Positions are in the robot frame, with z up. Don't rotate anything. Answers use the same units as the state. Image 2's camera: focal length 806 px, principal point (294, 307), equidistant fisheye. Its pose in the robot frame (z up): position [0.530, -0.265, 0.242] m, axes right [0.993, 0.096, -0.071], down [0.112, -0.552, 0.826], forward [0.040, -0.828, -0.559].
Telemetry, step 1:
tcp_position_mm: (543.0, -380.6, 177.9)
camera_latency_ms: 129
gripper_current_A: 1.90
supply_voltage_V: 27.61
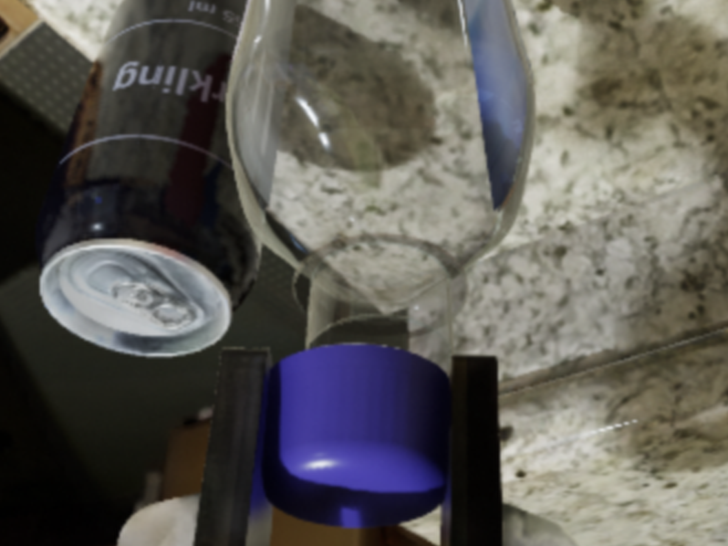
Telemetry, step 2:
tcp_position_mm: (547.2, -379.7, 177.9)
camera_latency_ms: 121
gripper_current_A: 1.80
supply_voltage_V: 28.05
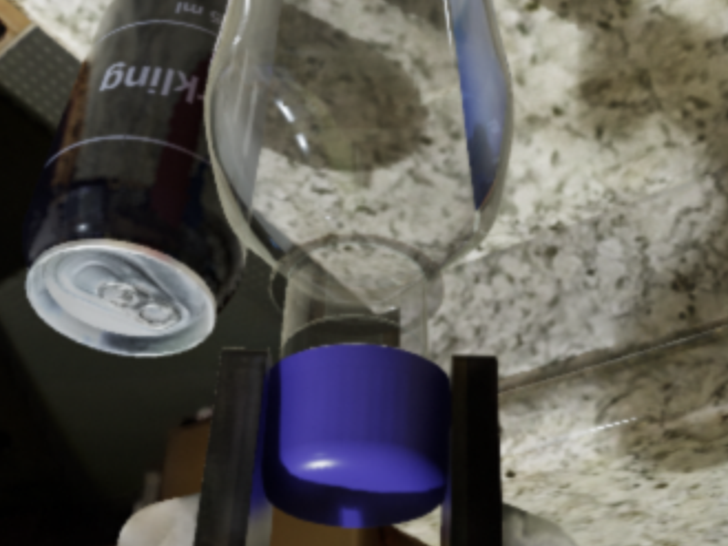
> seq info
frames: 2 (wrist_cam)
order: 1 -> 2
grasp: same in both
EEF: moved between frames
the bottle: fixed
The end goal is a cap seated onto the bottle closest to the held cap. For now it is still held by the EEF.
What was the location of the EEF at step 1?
(543.0, -380.6, 177.9)
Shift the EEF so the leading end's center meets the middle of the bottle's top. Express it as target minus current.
(-0.4, -1.7, -6.6)
